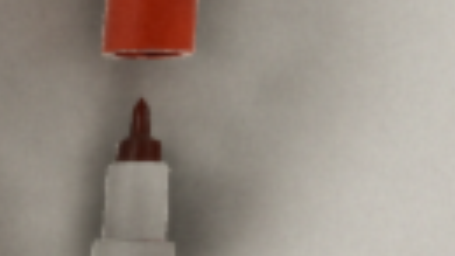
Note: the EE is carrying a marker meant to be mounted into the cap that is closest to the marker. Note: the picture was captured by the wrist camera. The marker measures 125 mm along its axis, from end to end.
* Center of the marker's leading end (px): (142, 96)
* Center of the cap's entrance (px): (147, 55)
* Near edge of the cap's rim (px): (147, 51)
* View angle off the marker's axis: 79°
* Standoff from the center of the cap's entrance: 7.0 mm
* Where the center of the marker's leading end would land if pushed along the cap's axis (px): (145, 55)
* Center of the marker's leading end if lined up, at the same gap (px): (143, 96)

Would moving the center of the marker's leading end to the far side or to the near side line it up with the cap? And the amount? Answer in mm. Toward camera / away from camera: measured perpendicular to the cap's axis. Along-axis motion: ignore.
Unclear from this view: somewhere between 6.0 mm to the near side and 20.0 mm to the far side. A closer look or another angle would help.

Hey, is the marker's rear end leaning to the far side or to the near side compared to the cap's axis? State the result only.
Near side

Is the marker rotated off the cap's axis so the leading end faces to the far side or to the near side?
Far side

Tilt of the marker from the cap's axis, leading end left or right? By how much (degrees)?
Left, 1°

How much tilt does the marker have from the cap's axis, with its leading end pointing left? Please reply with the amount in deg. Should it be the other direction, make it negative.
1

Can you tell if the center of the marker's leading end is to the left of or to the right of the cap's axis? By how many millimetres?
Left, 0.3 mm
